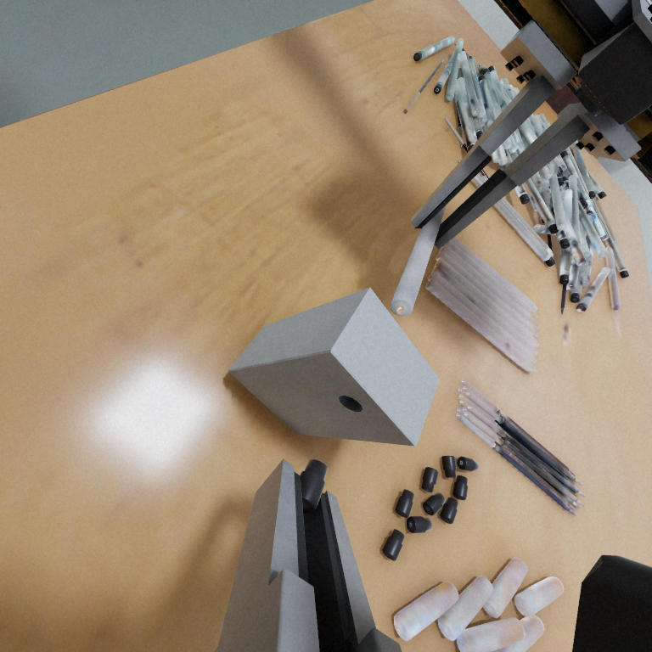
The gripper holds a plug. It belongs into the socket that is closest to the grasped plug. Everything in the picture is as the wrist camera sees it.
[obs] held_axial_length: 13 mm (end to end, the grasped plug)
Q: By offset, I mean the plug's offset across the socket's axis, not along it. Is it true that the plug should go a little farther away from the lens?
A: Yes
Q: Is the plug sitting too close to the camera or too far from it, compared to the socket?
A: Too close
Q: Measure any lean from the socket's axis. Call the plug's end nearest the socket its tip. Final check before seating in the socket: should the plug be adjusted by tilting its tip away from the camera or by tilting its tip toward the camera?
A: It should be adjusted by tilting its tip 12° toward the camera.
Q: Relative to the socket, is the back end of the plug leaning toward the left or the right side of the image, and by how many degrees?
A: Toward the right side, 5 degrees
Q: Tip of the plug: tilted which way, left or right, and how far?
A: 5° to the left
